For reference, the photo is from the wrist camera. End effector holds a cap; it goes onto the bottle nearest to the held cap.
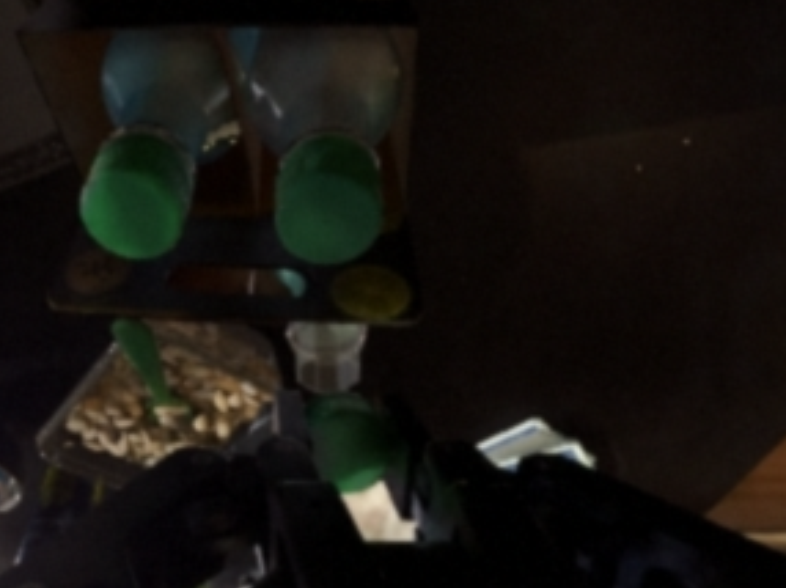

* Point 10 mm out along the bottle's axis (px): [328, 398]
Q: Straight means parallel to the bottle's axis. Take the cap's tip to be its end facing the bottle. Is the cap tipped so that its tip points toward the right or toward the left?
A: Its tip points toward the left.
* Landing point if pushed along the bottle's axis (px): [334, 386]
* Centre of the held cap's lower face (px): [336, 429]
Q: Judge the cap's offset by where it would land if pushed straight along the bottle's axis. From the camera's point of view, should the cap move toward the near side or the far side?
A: Toward the near side.
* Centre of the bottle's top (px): [327, 373]
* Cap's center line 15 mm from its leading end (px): [345, 448]
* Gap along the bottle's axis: 16.5 mm
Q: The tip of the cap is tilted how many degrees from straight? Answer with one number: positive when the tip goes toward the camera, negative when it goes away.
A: -34°
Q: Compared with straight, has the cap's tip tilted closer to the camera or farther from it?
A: Farther from the camera.
